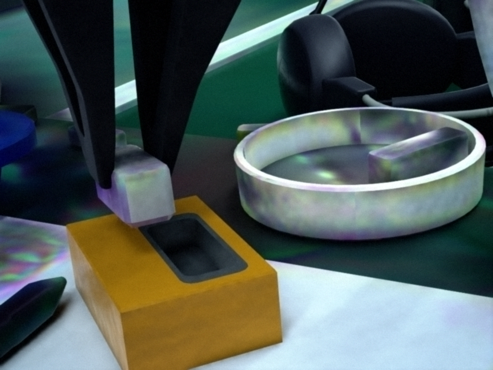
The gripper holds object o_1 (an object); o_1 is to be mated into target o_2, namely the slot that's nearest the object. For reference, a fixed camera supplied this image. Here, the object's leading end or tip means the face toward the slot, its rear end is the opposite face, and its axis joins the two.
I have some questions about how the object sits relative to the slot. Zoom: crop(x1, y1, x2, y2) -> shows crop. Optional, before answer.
crop(0, 70, 290, 360)
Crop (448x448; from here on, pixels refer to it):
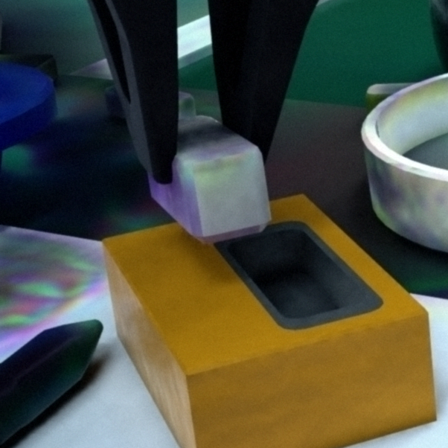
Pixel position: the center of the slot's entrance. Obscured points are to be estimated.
(293, 270)
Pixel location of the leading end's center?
(210, 216)
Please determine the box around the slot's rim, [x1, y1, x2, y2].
[222, 226, 372, 321]
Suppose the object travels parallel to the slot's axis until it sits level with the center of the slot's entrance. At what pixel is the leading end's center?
(215, 256)
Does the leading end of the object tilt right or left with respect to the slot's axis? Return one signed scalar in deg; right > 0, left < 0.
+1
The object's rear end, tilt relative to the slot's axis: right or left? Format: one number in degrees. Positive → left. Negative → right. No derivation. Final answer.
+1
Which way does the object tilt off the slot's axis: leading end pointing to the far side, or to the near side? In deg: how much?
Near side, 6°
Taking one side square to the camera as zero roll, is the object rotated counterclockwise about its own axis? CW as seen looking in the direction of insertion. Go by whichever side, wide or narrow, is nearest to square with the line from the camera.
Yes
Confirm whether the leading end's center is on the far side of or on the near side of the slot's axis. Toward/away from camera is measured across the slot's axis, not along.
Far side
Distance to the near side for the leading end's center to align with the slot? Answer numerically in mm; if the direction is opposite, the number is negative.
+11
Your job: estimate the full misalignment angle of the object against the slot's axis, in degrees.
6°
